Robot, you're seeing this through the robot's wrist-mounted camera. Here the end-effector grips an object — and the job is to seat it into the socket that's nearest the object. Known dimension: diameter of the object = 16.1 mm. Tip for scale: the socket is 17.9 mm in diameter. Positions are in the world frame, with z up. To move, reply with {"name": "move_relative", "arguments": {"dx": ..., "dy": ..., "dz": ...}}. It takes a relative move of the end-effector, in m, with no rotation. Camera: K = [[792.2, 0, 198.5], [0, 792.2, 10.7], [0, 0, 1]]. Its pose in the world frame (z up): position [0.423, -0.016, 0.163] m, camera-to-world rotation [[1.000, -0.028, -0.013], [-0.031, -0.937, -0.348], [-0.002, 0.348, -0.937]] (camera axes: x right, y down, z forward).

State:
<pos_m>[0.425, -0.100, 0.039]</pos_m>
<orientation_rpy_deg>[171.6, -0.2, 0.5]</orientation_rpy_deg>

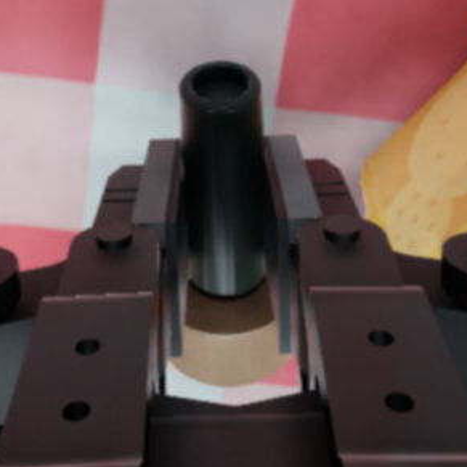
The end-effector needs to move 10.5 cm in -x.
{"name": "move_relative", "arguments": {"dx": -0.105, "dy": 0.000, "dz": 0.000}}
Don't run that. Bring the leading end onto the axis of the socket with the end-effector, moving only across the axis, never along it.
{"name": "move_relative", "arguments": {"dx": 0.000, "dy": 0.001, "dz": -0.004}}
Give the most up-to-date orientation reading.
[171.6, -0.2, 0.5]
